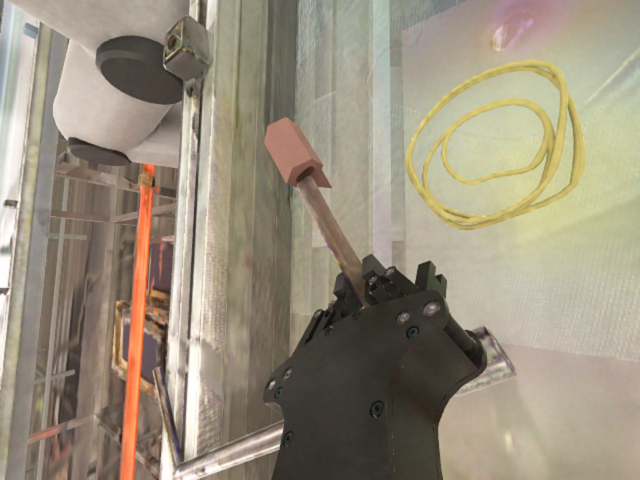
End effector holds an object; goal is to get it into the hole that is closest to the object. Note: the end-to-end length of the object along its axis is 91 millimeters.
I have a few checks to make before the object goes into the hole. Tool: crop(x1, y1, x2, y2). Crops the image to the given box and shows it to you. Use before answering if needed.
crop(270, 150, 370, 250)
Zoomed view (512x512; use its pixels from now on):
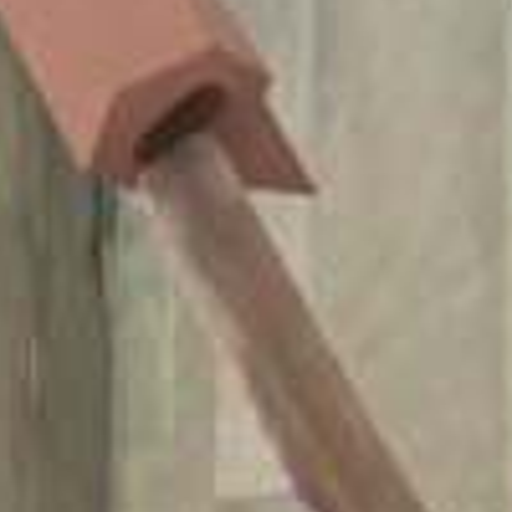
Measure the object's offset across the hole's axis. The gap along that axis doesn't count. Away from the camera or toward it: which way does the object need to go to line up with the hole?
toward
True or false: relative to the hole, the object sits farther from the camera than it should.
True
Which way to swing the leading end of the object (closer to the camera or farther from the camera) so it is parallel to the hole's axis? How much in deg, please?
farther, 9 deg
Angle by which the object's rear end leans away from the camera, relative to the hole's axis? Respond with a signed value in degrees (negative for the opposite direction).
9
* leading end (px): [171, 158]
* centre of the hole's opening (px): [179, 126]
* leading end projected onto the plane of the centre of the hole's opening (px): [169, 155]
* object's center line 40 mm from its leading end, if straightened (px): [316, 410]
